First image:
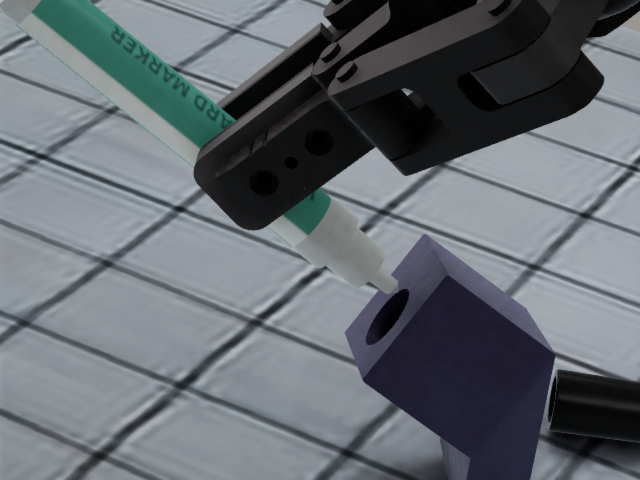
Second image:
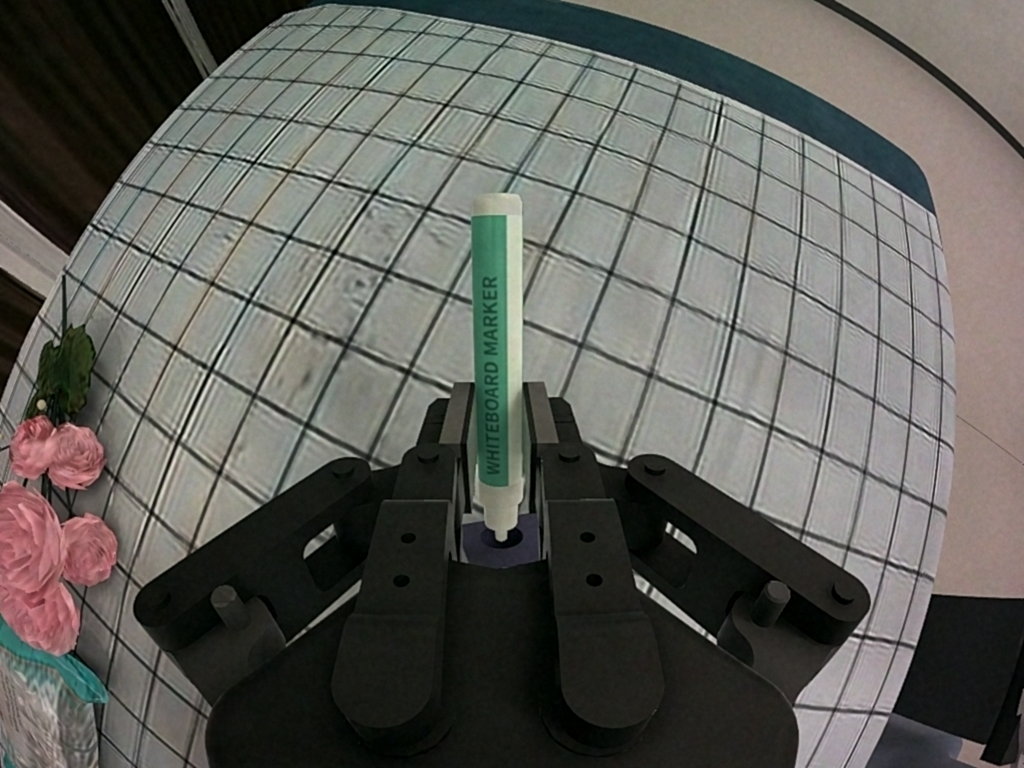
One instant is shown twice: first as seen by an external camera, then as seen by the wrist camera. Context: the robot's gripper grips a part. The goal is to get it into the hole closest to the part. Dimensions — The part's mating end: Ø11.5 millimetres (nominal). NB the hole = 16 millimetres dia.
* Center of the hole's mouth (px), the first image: (387, 316)
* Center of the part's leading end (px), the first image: (398, 292)
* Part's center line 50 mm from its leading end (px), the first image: (235, 161)
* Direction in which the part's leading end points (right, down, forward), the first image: [0.75, 0.60, 0.27]
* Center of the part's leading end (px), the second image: (501, 541)
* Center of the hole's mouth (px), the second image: (501, 536)
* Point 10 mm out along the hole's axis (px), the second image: (501, 513)
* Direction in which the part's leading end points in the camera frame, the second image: [0.00, 0.95, 0.31]
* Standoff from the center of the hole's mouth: 2.3 mm
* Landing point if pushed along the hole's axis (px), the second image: (501, 546)
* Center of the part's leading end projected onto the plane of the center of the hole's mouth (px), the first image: (405, 298)

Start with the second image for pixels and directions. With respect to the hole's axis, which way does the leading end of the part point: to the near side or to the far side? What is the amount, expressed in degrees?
Far side, 3°

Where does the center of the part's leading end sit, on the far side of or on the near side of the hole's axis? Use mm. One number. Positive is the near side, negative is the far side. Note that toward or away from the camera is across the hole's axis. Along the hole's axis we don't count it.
6.9

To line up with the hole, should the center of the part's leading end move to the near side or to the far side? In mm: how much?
Far side, 6.9 mm

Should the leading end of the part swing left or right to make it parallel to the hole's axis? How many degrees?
0°
